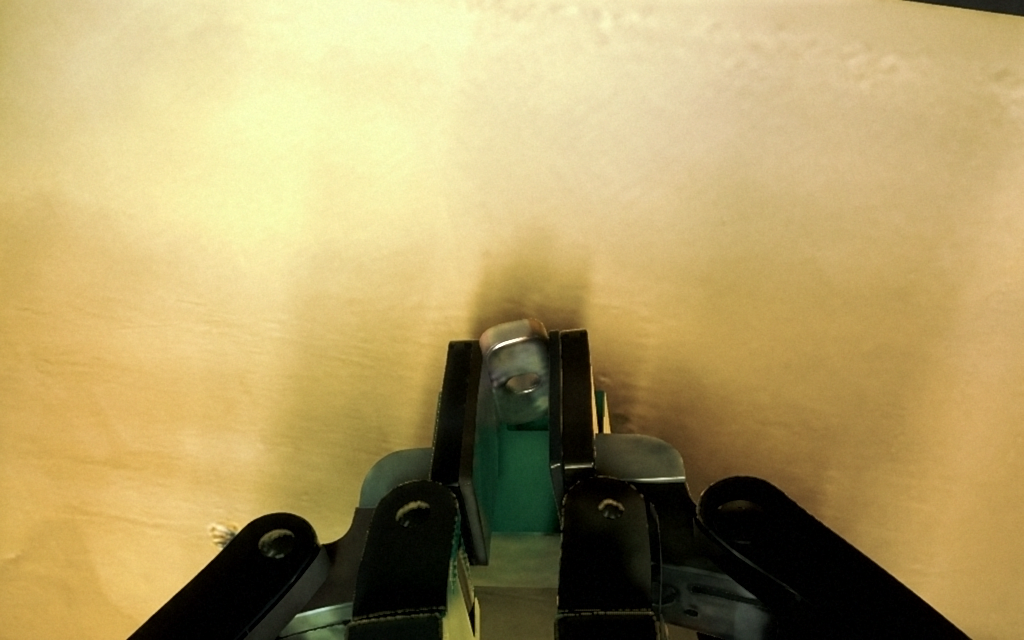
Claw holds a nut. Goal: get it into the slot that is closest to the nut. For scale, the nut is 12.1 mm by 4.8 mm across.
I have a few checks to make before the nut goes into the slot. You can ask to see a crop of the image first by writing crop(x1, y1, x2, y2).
crop(430, 280, 600, 450)
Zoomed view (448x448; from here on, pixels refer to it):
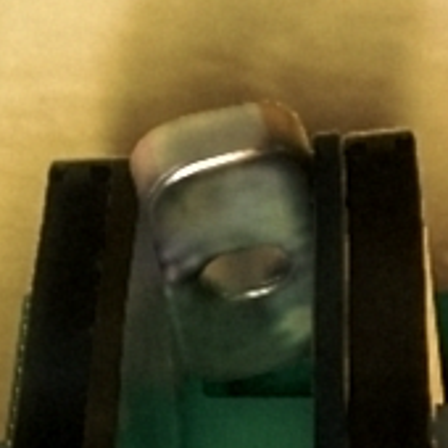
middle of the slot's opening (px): [292, 362]
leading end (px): [258, 349]
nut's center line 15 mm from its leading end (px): [234, 229]
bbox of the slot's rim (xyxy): [200, 325, 382, 398]
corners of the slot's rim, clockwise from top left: [207, 326], [382, 325], [379, 398], [200, 398]
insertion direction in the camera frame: [0.14, 0.56, 0.81]
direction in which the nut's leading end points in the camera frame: [0.12, 0.63, 0.77]
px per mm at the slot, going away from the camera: 11.7
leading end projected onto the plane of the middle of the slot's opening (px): [264, 371]

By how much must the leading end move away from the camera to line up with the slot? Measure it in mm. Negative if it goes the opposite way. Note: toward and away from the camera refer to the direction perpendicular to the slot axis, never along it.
0.2

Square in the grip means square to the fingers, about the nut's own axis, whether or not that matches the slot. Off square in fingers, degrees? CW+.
-12°

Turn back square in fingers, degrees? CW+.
+12°

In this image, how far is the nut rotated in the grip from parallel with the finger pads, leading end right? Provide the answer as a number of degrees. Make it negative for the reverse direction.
0

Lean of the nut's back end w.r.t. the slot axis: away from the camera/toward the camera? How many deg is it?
away, 4°

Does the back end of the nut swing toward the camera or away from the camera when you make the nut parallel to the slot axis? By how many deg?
toward, 4°

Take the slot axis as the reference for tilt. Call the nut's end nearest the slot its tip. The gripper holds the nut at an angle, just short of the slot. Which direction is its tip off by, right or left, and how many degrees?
Left, 2 degrees

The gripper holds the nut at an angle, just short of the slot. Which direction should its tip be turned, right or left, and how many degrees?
Right, 2 degrees

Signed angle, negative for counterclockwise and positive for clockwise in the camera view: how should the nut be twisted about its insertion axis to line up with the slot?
18°
